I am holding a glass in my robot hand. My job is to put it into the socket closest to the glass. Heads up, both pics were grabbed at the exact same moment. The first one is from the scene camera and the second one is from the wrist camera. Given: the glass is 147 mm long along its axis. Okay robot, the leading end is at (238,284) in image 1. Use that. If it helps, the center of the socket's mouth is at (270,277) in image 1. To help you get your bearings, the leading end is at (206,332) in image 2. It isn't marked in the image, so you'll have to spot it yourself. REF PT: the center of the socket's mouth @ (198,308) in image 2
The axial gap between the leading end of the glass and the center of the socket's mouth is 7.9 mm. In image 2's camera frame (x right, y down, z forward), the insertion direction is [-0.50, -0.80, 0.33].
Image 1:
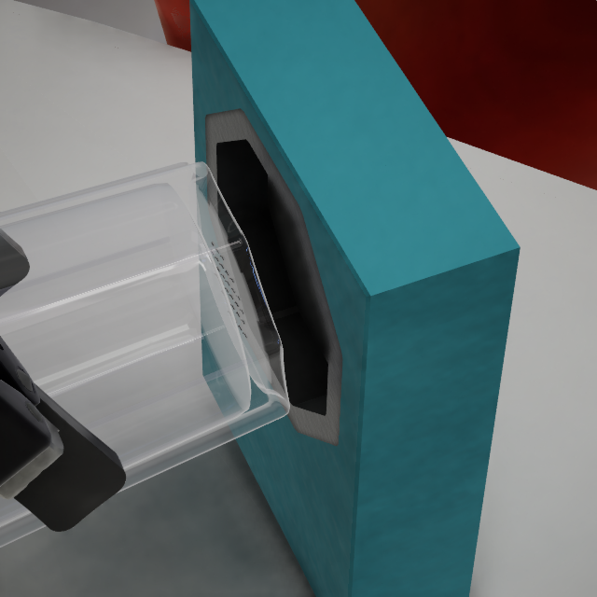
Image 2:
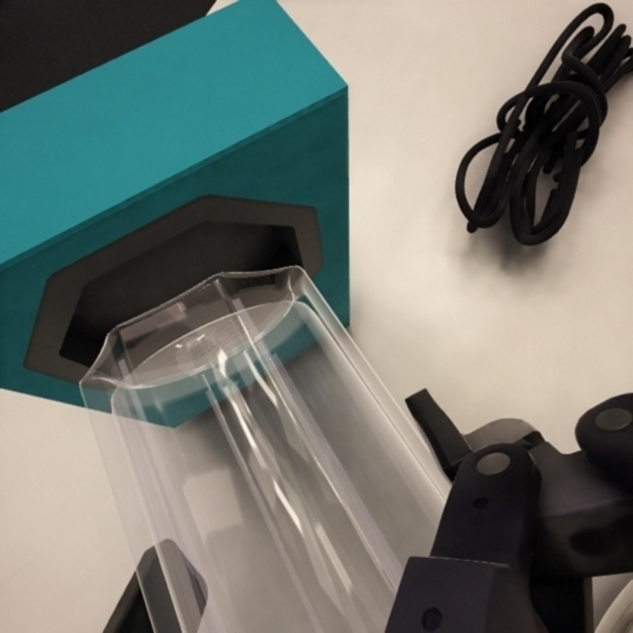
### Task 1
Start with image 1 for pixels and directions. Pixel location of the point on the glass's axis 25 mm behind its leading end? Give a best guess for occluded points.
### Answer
(144,318)

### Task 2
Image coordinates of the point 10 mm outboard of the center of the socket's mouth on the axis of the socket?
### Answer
(232,288)

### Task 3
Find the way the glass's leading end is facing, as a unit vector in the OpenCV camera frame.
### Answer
[0.92, -0.34, 0.19]

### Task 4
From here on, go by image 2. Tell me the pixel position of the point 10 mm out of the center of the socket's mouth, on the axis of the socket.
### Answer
(212,335)

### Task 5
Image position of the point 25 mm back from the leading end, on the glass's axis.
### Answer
(244,408)

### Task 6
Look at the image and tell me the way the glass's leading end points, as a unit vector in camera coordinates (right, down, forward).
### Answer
[-0.49, -0.84, 0.25]

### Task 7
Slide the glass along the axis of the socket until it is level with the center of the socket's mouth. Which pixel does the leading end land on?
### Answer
(195,311)

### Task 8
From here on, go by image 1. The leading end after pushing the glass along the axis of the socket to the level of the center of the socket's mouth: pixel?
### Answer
(267,275)

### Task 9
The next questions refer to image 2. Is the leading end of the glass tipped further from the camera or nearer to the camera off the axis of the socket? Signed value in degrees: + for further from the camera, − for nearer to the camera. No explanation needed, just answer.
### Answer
-5

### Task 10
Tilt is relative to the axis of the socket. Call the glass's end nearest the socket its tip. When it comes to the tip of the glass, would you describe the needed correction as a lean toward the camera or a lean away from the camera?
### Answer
Away

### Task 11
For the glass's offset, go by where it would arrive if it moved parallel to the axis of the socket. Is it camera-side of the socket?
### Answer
No.

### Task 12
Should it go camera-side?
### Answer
Yes.
